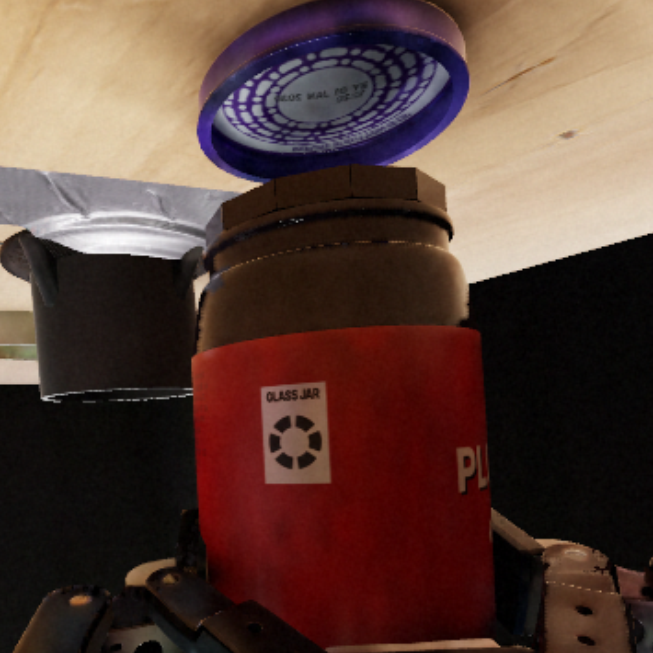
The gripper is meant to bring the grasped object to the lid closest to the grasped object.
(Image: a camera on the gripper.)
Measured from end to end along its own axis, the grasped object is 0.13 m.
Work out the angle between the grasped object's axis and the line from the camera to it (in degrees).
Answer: 70
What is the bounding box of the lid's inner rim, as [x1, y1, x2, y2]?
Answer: [211, 44, 452, 178]
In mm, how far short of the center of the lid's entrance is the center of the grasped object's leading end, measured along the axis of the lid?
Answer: 22.9 mm
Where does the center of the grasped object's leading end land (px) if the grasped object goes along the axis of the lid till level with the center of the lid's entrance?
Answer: [315, 127]
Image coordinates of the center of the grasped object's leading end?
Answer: [319, 216]
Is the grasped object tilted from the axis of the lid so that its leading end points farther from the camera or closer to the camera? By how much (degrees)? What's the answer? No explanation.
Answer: 0°
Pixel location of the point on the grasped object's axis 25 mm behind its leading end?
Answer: [324, 312]
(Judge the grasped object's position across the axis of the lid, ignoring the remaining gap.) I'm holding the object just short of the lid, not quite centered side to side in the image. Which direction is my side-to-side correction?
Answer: Rightward.
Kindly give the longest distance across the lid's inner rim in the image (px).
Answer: 248
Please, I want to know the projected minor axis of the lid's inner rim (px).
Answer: 124
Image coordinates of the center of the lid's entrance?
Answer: [325, 125]
